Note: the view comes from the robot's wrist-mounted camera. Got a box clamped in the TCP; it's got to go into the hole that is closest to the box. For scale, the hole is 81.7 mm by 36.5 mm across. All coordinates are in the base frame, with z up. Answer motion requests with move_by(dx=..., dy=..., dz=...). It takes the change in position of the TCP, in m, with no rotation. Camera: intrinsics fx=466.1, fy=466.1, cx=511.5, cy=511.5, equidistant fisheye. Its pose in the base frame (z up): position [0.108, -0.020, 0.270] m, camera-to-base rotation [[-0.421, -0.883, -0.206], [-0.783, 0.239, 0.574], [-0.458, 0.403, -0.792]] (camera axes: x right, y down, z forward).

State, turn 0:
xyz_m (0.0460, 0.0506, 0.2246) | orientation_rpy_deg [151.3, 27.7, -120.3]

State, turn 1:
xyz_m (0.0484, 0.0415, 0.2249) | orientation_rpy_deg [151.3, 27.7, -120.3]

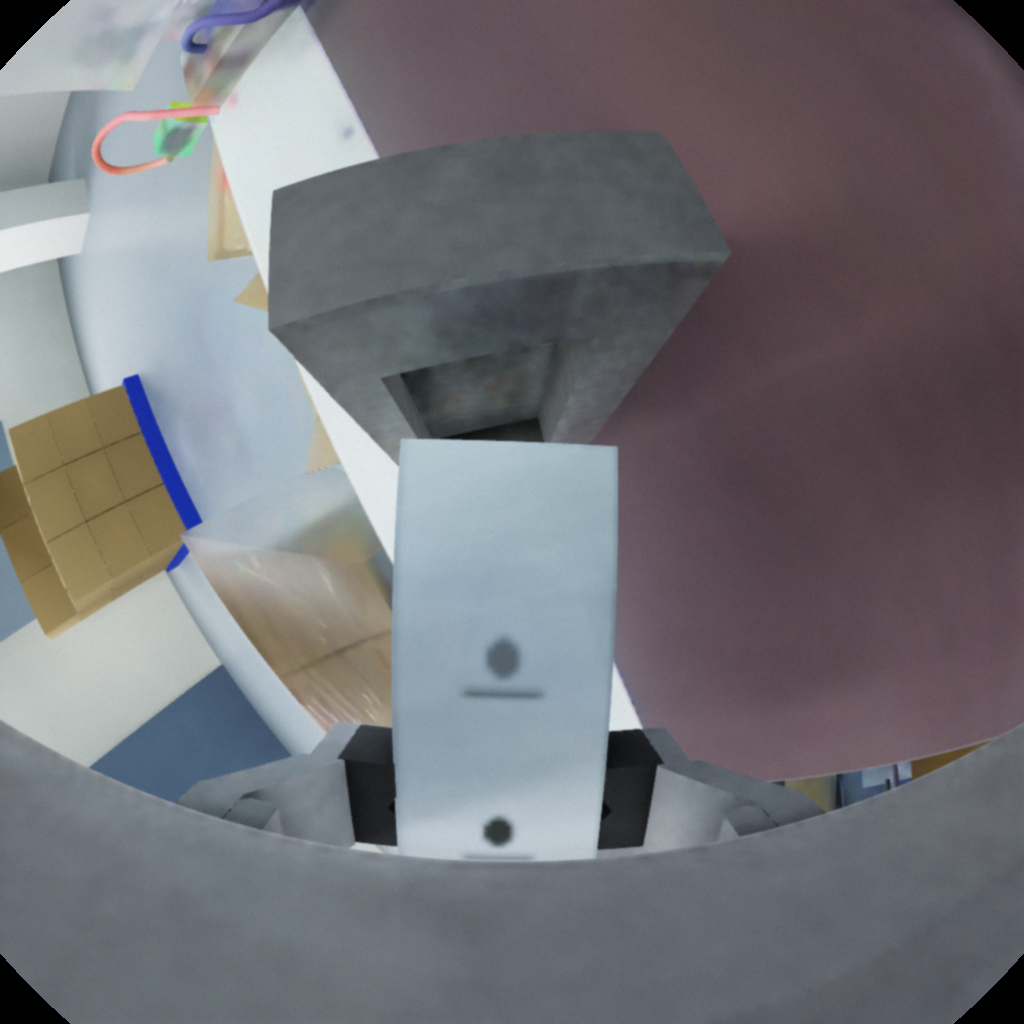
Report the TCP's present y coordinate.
0.0415 m
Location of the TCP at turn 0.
(0.0460, 0.0506, 0.2246)
